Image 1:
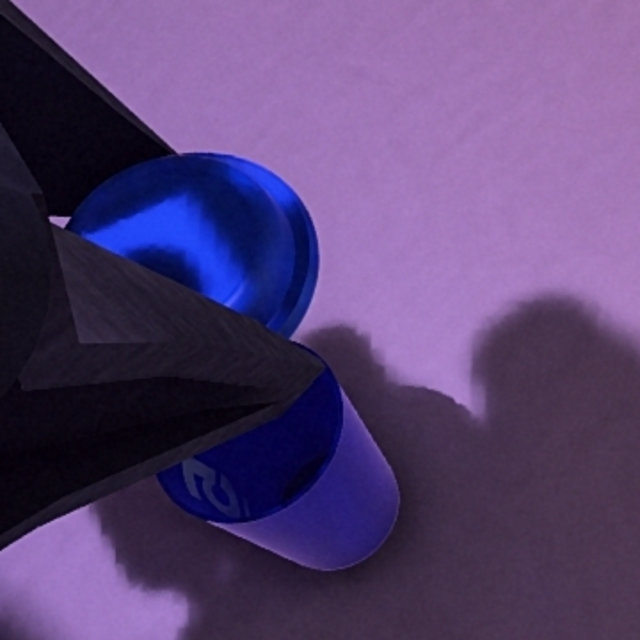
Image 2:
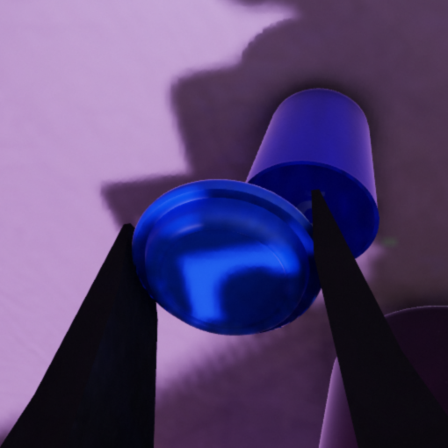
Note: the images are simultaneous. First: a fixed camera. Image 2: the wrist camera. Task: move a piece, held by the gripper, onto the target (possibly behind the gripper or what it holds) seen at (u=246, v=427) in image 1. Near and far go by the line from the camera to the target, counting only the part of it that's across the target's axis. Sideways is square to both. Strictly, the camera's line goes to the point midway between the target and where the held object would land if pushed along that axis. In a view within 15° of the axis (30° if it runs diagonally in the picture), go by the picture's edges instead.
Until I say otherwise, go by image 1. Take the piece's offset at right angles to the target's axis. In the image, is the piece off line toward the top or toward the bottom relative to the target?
Toward the top

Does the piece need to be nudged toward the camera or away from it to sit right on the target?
Toward it

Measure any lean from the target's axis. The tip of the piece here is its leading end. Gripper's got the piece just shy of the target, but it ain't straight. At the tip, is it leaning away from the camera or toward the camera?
Away

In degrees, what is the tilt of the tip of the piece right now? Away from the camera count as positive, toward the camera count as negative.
+4°

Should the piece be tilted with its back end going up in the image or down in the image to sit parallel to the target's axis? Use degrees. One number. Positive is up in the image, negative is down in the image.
-3

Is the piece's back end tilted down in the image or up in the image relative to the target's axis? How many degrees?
3° up
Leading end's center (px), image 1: (186, 279)
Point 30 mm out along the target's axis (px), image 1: (126, 321)
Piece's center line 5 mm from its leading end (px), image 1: (169, 257)
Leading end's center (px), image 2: (228, 257)
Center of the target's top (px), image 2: (306, 218)
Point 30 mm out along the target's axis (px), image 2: (291, 324)
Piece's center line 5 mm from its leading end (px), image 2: (224, 273)
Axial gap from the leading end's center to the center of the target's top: 17.5 mm
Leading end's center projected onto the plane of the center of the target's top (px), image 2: (242, 201)
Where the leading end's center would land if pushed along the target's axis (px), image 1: (247, 343)

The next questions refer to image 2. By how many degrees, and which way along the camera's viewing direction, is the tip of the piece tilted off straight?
5° away from the camera

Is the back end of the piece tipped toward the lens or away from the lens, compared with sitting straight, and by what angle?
Toward the lens, 5°
